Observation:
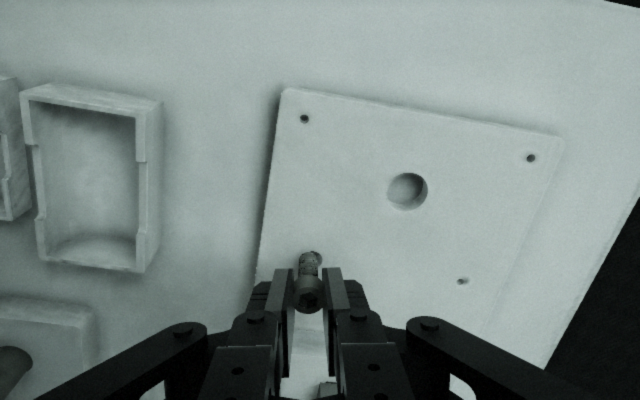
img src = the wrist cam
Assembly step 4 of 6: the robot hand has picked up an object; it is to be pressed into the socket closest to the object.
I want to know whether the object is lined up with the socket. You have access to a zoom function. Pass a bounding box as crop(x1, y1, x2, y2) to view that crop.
crop(250, 220, 350, 320)
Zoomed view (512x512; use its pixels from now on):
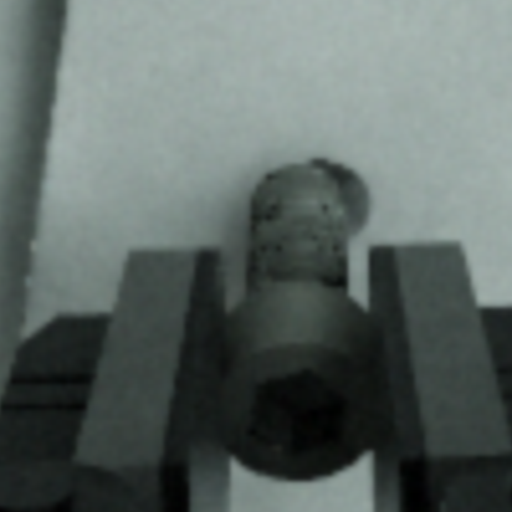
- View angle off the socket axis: 33.2°
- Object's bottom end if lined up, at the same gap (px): (318, 223)
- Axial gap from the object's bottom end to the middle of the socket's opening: 3 mm
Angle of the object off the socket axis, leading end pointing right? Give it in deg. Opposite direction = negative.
-0.1
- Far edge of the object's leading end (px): (298, 245)
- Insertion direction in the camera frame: [-0.03, -0.42, 0.91]
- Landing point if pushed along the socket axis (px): (297, 188)
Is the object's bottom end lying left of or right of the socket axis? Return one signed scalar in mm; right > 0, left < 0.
-2
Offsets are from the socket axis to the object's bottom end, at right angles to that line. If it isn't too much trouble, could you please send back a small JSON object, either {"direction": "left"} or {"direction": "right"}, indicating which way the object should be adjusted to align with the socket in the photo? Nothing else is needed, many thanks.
{"direction": "right"}
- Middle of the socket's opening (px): (318, 206)
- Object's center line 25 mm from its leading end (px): (298, 390)
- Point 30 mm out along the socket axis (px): (322, 437)
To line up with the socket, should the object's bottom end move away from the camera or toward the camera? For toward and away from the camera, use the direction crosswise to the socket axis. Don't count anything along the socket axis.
Away
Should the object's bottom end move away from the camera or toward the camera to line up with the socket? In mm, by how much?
Away, 2 mm
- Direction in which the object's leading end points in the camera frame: [-0.03, -0.40, 0.92]
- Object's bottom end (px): (297, 205)
